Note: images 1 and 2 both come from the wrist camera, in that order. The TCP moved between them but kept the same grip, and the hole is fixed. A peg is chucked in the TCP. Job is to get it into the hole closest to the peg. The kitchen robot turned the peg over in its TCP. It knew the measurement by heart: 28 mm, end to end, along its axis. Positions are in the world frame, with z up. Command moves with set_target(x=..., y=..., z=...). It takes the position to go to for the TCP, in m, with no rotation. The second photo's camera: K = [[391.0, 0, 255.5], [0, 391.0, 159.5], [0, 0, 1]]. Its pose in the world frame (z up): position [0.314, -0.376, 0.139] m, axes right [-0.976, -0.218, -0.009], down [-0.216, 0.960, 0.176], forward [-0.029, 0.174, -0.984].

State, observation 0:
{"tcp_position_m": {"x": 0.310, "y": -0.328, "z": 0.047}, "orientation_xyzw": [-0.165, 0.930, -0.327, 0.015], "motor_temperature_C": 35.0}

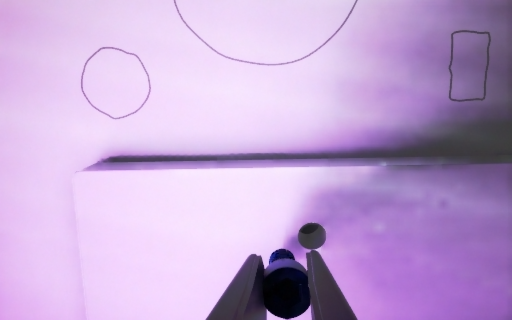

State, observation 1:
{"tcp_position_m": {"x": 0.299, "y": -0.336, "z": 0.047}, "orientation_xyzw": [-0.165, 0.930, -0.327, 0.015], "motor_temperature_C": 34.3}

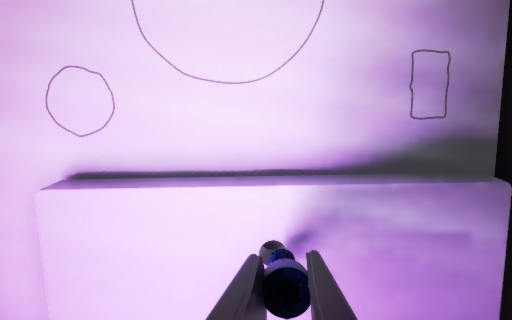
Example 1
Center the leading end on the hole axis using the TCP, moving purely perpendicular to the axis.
set_target(x=0.301, y=-0.335, z=0.047)

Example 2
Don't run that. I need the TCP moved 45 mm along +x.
set_target(x=0.344, y=-0.336, z=0.047)

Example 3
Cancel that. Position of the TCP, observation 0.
{"x": 0.310, "y": -0.328, "z": 0.047}
